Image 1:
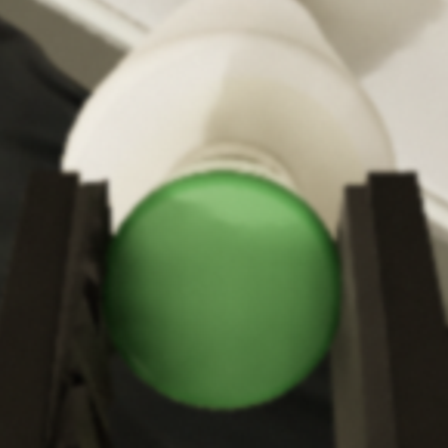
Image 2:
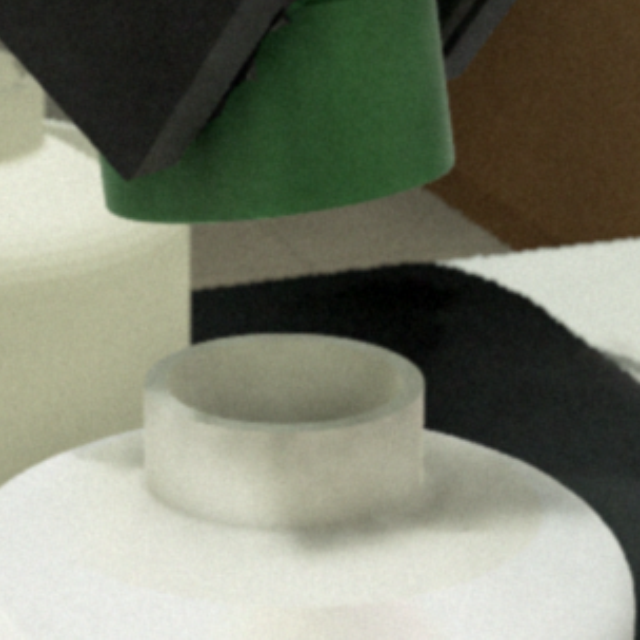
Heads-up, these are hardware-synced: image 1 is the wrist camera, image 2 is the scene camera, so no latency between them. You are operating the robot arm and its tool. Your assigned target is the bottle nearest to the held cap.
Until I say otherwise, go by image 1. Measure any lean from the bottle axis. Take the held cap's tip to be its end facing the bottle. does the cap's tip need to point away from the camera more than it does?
no

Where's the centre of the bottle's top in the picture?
(228, 227)

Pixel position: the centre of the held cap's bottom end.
(224, 262)

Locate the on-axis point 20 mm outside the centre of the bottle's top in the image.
(226, 266)

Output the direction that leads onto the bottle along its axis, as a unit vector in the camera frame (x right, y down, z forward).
[0.04, -0.18, 0.98]

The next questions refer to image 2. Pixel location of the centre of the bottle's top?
(283, 378)

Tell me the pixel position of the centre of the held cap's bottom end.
(280, 185)

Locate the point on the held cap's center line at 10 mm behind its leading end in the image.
(266, 77)

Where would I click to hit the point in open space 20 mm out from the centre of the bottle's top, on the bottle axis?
(284, 171)

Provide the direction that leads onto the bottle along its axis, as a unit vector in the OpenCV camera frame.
[0.00, 0.96, 0.27]

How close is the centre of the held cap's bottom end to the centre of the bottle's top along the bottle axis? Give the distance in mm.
18.8 mm

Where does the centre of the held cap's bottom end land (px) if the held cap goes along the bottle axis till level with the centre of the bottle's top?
(279, 379)

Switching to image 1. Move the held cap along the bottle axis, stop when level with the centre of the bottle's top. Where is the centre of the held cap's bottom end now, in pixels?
(226, 226)

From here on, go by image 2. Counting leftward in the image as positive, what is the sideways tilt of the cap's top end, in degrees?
8°

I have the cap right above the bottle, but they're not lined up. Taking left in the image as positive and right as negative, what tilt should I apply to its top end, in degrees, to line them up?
-8°
